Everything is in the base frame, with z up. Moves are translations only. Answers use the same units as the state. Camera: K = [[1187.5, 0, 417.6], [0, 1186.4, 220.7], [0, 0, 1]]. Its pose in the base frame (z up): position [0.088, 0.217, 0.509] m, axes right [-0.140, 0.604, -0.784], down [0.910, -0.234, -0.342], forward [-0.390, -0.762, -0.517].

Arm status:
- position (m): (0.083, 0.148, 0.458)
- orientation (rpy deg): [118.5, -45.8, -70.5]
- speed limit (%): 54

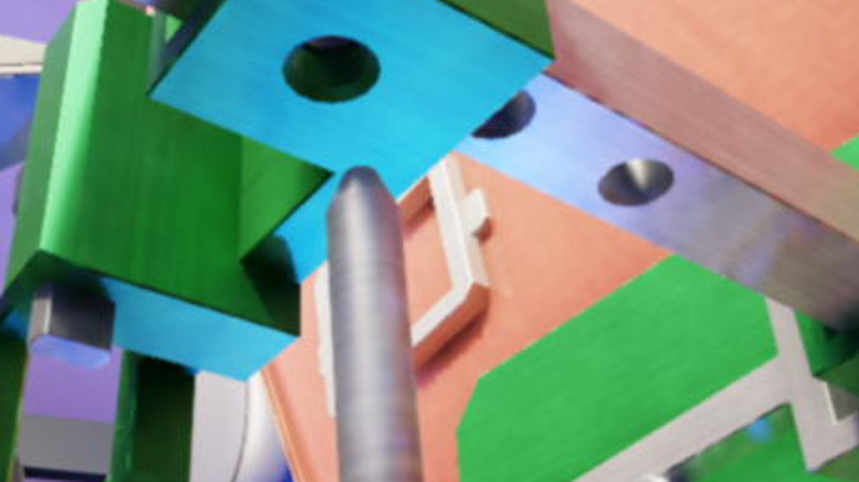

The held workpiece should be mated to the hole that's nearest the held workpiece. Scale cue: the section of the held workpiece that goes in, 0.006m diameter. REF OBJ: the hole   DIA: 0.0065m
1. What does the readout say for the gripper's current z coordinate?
0.458
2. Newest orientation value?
[118.5, -45.8, -70.5]
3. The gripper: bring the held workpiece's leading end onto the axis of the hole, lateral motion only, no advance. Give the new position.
(0.084, 0.146, 0.459)
